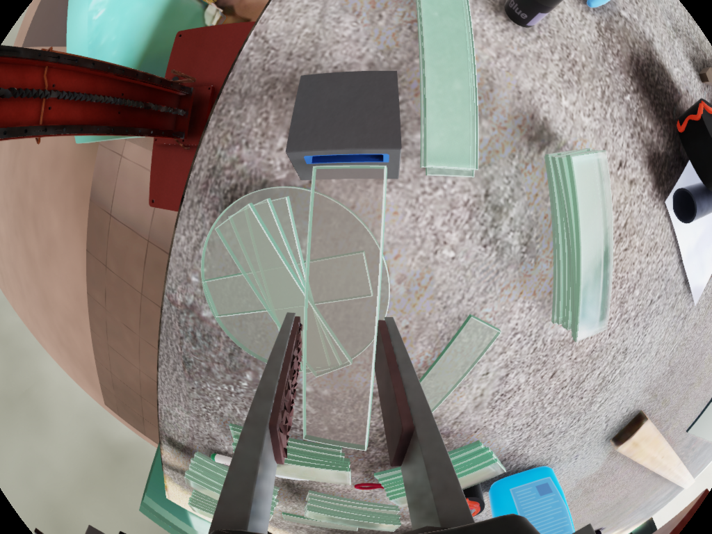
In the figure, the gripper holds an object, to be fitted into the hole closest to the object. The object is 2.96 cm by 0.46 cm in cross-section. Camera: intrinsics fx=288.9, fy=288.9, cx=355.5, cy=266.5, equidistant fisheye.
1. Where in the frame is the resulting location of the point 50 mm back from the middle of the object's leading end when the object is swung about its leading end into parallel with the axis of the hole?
[343, 292]
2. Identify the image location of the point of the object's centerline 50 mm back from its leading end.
[341, 292]
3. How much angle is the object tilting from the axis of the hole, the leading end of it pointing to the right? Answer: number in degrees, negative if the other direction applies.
1
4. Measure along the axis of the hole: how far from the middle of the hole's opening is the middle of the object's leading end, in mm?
5 mm
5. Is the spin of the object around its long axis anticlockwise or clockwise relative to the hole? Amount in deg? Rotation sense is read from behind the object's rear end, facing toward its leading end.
anticlockwise, 5°
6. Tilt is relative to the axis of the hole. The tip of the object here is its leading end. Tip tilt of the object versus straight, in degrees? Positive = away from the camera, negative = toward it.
-14°
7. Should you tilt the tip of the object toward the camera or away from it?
away
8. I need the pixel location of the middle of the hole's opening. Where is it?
[346, 158]
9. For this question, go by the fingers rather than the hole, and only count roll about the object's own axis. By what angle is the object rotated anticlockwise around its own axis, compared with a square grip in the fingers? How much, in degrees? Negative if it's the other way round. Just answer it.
15
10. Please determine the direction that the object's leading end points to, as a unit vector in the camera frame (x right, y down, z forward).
[0.06, -1.00, -0.04]
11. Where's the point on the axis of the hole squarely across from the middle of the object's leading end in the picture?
[345, 168]
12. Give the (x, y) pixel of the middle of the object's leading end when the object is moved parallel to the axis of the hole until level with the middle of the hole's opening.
[350, 156]
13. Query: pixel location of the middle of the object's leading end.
[349, 166]
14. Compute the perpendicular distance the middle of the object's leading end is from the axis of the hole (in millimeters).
2 mm
